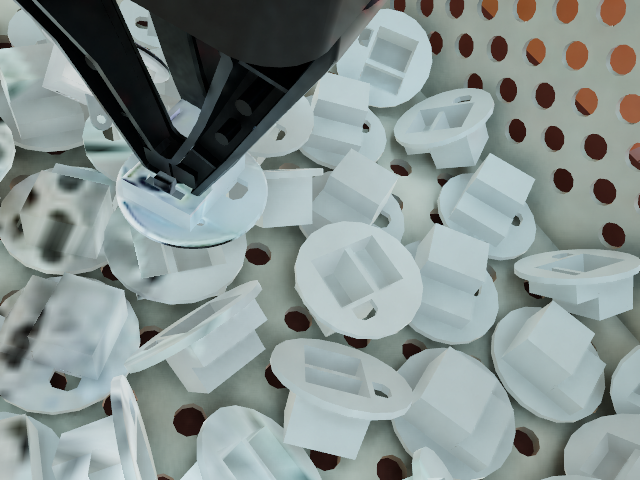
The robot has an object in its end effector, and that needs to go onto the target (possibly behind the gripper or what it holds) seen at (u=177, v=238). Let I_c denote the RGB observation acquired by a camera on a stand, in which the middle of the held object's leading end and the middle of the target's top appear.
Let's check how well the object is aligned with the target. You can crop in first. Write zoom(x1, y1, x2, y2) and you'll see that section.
zoom(30, 70, 330, 370)
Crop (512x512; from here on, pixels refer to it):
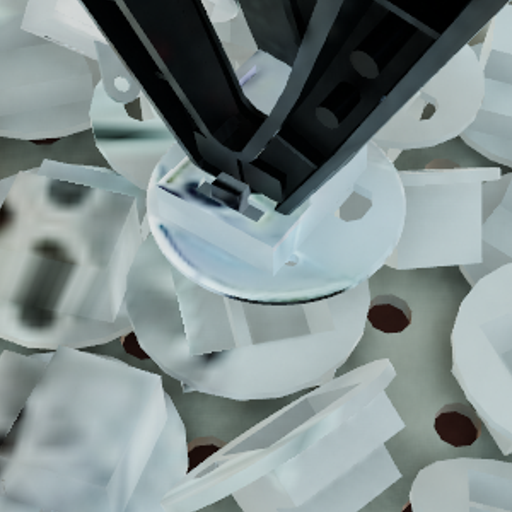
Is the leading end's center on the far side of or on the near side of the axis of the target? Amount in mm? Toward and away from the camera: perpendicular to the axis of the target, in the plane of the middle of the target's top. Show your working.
Leading end at (279, 209), target at (251, 288)
Gap along the axis ≈ 12.1 mm
Pushed straight on, it lands at (274, 261)
Its miss has a component of 29.1 px to the far side
Scale that way ≈ 5.79 px/mm
Offset = 29.1 / 5.79 = 5.0 mm
Final answer: far side, 5.0 mm
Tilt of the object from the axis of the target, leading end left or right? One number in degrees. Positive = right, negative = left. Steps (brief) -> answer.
Leading end at (279, 209)
20 mm back along its center line: (279, 101)
If it were straight, that would be at (290, 105)
The difference has a component of 11.6 px left
At about 8.67 px/mm, that's 11.6 / 8.67 = 1.3 mm
Its top leans asin(1.3 / 20) = 4° that way, so its leading end points right
Final answer: 4
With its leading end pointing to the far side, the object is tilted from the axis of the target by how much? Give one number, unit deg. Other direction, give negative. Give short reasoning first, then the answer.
If it were straight, the object would be seen about 38° from end-on
It's seen about 40° from end-on
Its top leans 40 - 38 = 2° to the far side, so its leading end points to the near side
Final answer: -2
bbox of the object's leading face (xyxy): [149, 120, 402, 311]
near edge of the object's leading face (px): (271, 311)
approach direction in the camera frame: [-0.24, 0.55, 0.80]
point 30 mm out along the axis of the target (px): (262, 146)
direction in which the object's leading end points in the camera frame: [-0.17, 0.58, 0.80]
